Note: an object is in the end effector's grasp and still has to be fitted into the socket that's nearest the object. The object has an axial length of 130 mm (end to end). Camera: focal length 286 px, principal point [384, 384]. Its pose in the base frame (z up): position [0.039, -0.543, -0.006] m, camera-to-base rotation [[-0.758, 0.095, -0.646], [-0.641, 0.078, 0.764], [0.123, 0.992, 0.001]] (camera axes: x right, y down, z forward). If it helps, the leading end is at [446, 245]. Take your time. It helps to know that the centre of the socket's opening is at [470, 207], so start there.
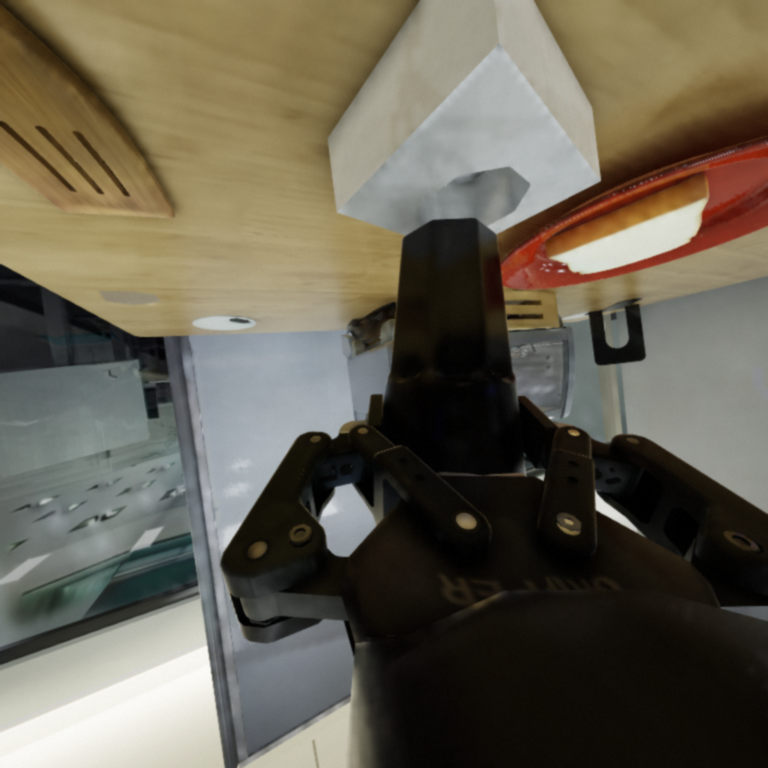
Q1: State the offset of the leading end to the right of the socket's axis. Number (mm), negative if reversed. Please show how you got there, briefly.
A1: Leading end at [446, 245], socket at [470, 207]
Gap along the axis ≈ 17.4 mm
Pushed straight in, it lands at [442, 214]
Its miss has a component of 28.6 px left
Scale that way ≈ 1.9 px/mm
Offset = 28.6 / 1.9 = 15.1 mm
=> -15.1
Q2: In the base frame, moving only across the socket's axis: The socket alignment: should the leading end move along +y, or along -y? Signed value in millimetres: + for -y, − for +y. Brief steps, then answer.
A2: Move right ≈ 15.1 mm, along [-0.53, -0.85, 0.00]
Move to the far side ≈ 1.2 mm, along [-0.85, 0.53, 0.00]
y: 15.1 × -0.85 + 1.2 × 0.53 = -12.2 mm
=> +12.2
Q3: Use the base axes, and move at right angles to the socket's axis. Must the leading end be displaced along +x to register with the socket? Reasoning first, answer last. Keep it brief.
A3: Move right ≈ 15.1 mm, along [-0.53, -0.85, 0.00]
Move to the far side ≈ 1.2 mm, along [-0.85, 0.53, 0.00]
x: 15.1 × -0.53 + 1.2 × -0.85 = -9.0 mm
=> No
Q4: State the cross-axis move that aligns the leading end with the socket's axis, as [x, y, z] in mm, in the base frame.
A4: [-9.0, -12.2, 0.0]
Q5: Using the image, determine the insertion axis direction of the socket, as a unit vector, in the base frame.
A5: [0.00, 0.00, -1.00]
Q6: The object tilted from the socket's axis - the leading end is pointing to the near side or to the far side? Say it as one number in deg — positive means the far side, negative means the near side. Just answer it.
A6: +6
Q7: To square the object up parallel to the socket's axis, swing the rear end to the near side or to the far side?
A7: Far side
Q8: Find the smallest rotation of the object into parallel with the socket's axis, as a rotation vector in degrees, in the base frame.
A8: [2, -8, 0]
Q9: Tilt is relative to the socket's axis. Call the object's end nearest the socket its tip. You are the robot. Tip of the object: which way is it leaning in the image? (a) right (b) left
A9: a
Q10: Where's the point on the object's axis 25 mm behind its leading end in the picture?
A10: [446, 288]
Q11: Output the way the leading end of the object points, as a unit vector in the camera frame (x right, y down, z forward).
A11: [0.01, -1.00, 0.06]
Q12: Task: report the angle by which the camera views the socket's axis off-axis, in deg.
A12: 62
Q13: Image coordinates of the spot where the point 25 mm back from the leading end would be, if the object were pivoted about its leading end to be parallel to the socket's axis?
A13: [451, 288]
